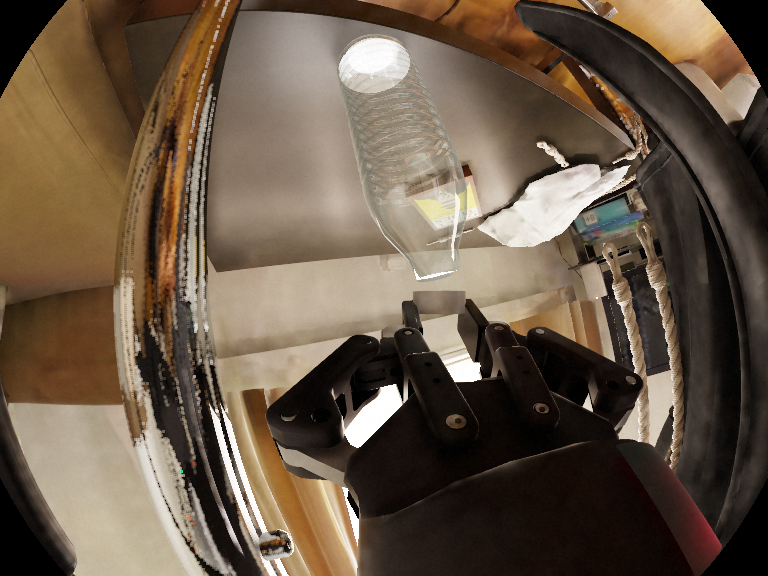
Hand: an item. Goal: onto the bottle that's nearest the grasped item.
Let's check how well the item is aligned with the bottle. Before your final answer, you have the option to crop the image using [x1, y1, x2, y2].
[380, 240, 490, 350]
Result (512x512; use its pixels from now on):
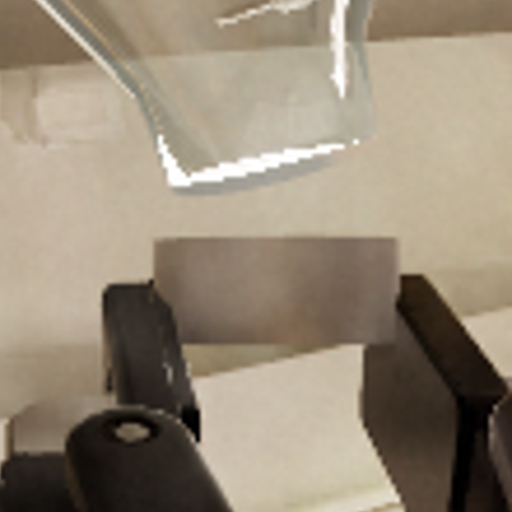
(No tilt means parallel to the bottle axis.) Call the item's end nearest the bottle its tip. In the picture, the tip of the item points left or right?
right
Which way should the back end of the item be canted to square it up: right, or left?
It should be canted right.
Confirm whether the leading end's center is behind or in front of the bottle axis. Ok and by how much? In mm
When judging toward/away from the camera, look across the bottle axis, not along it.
Unclear from this view: somewhere between 1 mm in front and 12 mm behind. A closer look or another angle would help.
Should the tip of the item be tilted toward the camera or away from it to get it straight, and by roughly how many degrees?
Away from the camera, 5°
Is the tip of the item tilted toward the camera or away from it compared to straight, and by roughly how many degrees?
Toward the camera, 5°
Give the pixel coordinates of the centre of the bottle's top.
[275, 165]
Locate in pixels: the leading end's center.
[275, 239]
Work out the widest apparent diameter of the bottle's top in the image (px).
217
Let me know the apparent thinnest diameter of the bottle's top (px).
39
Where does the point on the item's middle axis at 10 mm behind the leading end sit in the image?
[275, 323]
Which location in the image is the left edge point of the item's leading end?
[153, 240]
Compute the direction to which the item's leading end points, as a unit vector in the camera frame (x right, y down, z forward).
[0.00, -1.00, 0.04]
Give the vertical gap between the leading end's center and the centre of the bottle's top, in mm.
8
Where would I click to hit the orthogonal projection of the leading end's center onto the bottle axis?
[292, 228]
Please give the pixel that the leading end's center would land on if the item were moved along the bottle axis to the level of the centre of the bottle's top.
[260, 179]
